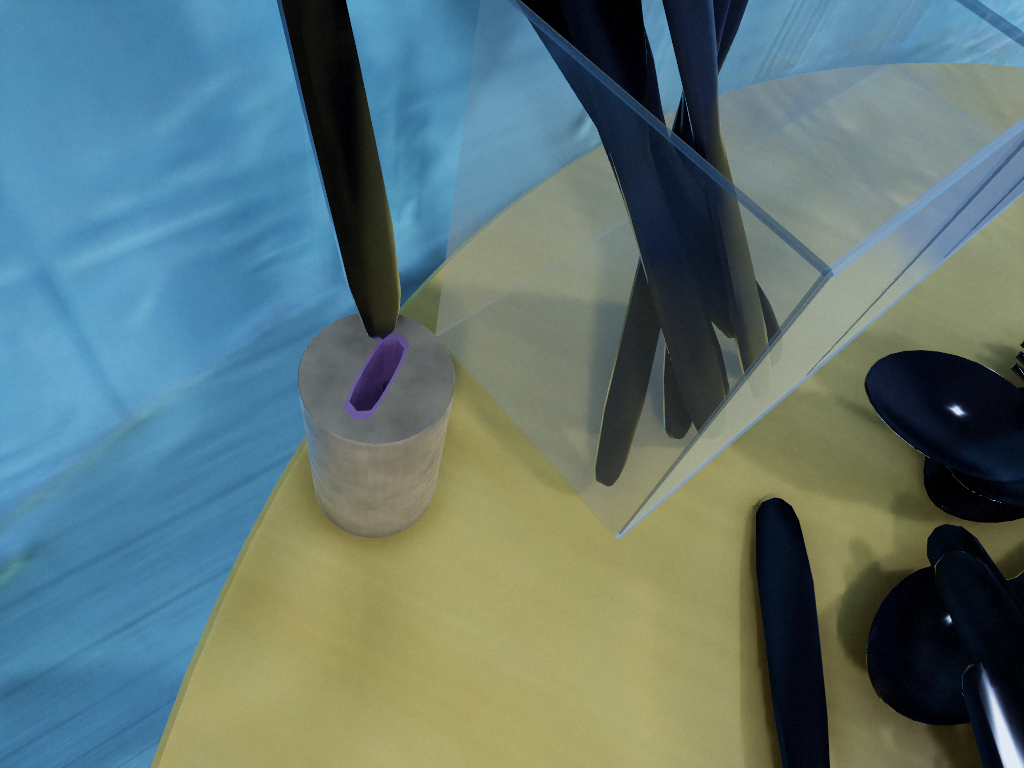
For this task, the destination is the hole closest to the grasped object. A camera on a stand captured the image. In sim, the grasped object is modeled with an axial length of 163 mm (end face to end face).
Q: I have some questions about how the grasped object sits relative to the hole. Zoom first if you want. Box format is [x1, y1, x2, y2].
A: [170, 60, 580, 470]
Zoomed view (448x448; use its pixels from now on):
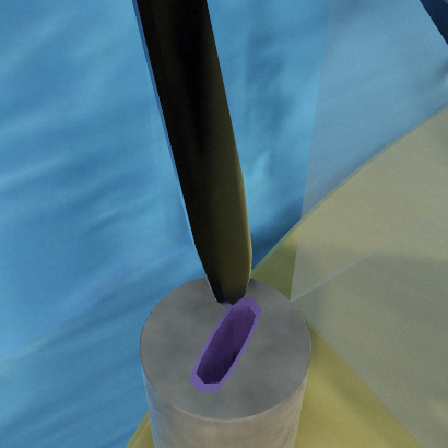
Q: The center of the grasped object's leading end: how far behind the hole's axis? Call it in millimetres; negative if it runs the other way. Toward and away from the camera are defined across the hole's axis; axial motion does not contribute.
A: 4.9
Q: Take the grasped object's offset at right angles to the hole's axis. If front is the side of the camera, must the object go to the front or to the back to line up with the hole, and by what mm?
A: To the front, 4.9 mm.
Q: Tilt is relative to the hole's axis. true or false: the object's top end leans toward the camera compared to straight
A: false
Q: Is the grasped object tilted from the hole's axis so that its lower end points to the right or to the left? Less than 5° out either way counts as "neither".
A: Right
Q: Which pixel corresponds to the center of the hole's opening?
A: (226,343)
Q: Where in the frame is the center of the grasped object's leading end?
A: (236,292)
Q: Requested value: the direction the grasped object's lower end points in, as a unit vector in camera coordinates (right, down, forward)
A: [-0.01, 0.54, 0.84]
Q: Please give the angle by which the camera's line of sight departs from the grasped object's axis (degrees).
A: 37
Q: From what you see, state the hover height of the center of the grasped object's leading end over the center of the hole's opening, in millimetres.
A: 7.7
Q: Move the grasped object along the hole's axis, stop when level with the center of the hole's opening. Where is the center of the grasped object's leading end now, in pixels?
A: (235,318)
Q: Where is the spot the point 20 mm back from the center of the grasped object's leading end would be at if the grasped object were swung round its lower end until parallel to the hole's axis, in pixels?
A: (238,213)
